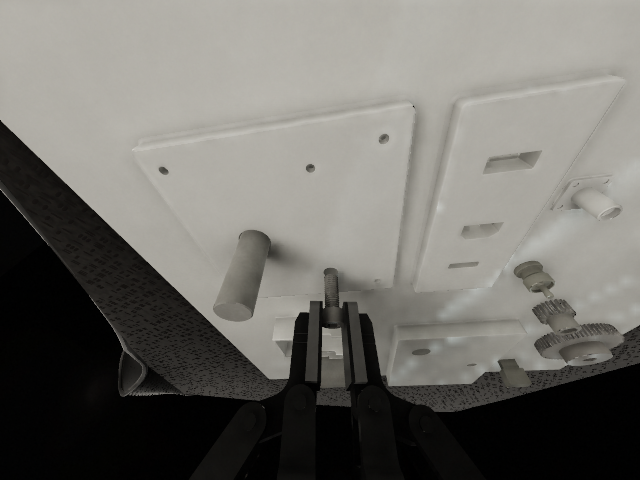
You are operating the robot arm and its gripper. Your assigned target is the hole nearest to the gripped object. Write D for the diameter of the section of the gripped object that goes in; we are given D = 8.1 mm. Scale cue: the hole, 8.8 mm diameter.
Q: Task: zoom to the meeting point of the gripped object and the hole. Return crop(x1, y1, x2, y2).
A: crop(270, 240, 370, 340)
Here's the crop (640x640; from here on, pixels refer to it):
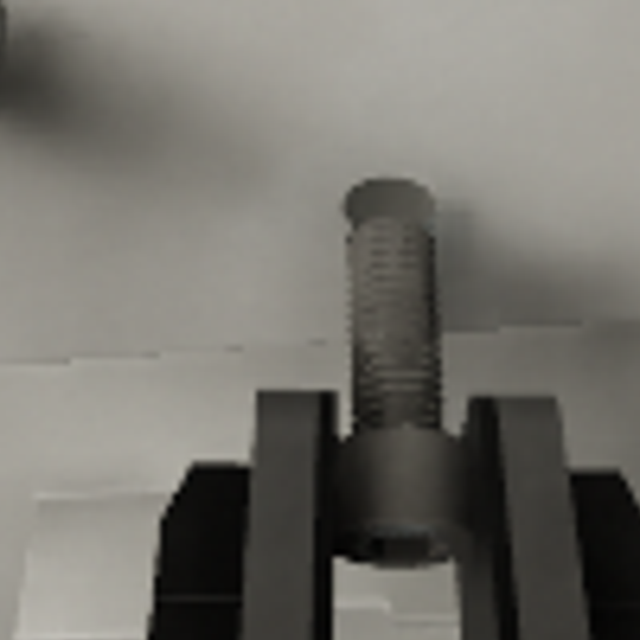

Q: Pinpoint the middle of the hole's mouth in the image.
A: (389, 207)

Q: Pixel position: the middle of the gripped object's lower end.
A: (390, 238)

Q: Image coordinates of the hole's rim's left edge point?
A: (343, 208)

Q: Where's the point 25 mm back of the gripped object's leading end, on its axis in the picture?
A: (400, 507)

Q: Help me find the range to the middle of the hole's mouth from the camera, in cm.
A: 14.2 cm

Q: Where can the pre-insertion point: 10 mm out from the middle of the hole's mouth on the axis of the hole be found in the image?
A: (391, 293)

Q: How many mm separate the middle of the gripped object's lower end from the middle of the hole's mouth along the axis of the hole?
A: 5 mm

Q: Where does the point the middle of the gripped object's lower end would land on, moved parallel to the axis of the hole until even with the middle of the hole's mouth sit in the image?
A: (389, 194)

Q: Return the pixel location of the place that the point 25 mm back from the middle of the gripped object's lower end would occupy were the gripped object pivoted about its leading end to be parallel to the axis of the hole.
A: (399, 487)

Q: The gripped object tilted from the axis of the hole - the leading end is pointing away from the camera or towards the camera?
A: Towards

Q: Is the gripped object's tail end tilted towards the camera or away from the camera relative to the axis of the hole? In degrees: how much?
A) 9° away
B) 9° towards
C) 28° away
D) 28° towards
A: A
